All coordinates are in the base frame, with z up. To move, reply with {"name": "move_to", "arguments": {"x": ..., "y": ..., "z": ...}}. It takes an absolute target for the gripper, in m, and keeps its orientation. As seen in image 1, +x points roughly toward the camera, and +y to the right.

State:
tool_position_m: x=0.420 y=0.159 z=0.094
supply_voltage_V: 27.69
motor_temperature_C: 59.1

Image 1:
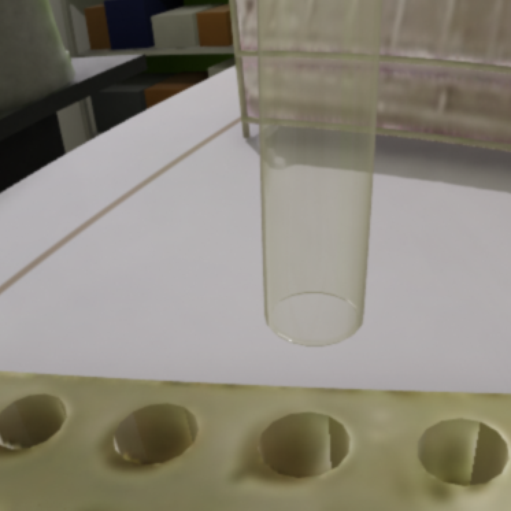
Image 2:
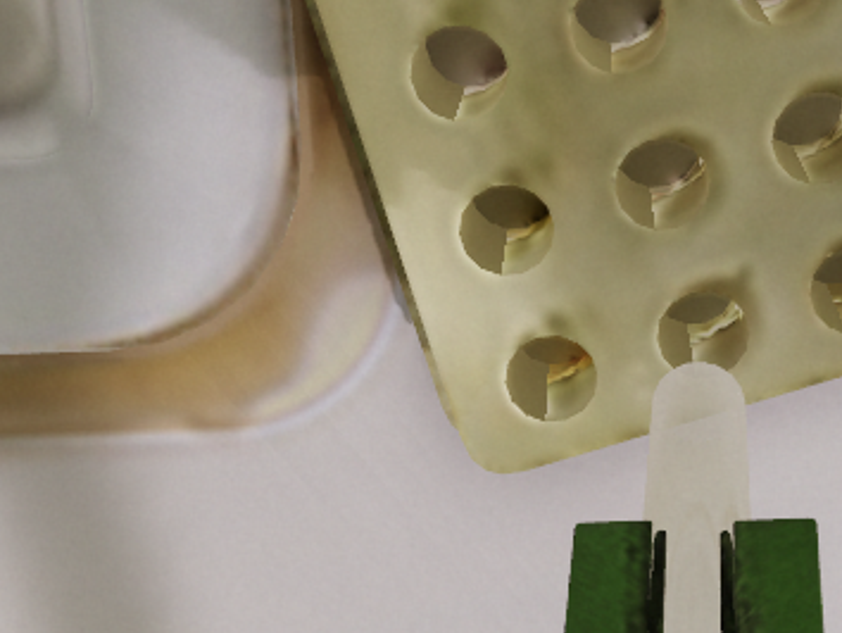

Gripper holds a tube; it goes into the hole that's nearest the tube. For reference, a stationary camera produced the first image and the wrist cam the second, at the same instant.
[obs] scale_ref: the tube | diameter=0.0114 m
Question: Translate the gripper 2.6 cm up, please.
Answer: {"name": "move_to", "arguments": {"x": 0.420, "y": 0.159, "z": 0.120}}

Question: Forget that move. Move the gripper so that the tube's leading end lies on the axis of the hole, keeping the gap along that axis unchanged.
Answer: {"name": "move_to", "arguments": {"x": 0.421, "y": 0.157, "z": 0.094}}
